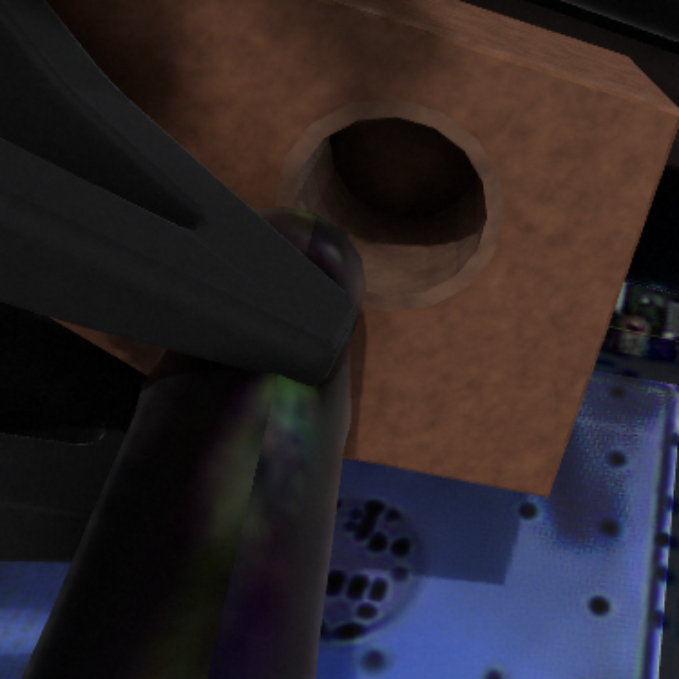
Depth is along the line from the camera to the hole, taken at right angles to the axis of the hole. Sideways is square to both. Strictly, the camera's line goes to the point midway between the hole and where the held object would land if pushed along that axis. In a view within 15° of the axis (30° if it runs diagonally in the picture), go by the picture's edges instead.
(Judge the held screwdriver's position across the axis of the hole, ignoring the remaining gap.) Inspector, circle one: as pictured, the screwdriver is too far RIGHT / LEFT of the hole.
Left
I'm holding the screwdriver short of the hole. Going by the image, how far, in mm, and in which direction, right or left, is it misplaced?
8.9 mm, left
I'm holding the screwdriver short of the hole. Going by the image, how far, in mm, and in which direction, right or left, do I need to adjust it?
8.9 mm, right
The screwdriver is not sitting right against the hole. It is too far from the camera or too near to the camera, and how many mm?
Too far from the camera, by 10.1 mm.
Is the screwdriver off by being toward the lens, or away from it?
Away from the lens, 10.1 mm.
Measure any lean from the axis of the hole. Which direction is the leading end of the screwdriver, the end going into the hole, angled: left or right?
left
